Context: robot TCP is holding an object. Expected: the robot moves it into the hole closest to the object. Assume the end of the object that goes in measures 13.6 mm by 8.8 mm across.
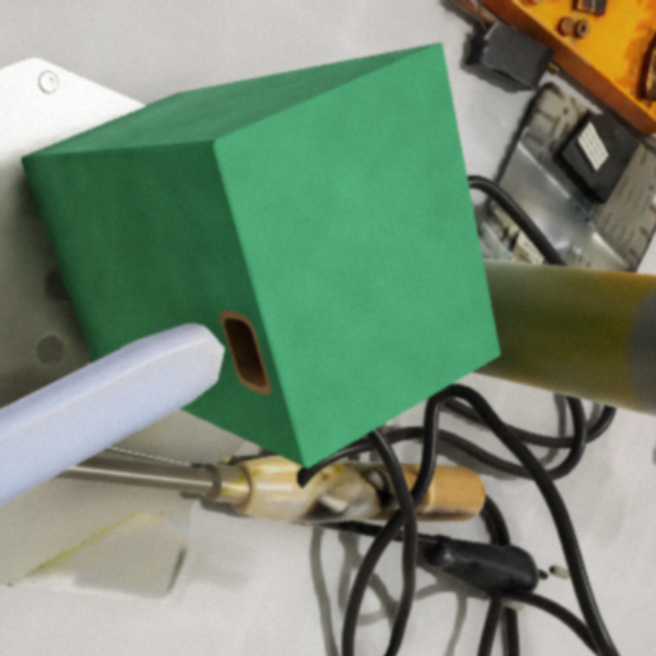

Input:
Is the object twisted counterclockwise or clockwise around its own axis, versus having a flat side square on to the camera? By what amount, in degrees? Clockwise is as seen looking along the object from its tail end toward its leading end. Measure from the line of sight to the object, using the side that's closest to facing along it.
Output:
clockwise, 22.4 deg
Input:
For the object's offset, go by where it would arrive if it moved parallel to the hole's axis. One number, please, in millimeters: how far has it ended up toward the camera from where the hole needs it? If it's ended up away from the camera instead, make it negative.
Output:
+8.4 mm
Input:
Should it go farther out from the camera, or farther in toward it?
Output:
Farther out from the camera, 8.4 mm.
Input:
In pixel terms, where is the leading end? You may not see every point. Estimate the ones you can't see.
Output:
(215, 341)
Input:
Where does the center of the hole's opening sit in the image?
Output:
(245, 352)
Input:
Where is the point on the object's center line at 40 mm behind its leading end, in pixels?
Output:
(24, 442)
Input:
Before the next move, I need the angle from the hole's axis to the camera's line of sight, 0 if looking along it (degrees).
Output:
63.2 deg
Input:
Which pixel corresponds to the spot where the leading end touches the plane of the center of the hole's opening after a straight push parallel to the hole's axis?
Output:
(252, 322)
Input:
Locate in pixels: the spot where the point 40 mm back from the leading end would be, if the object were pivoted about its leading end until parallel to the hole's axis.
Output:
(23, 440)
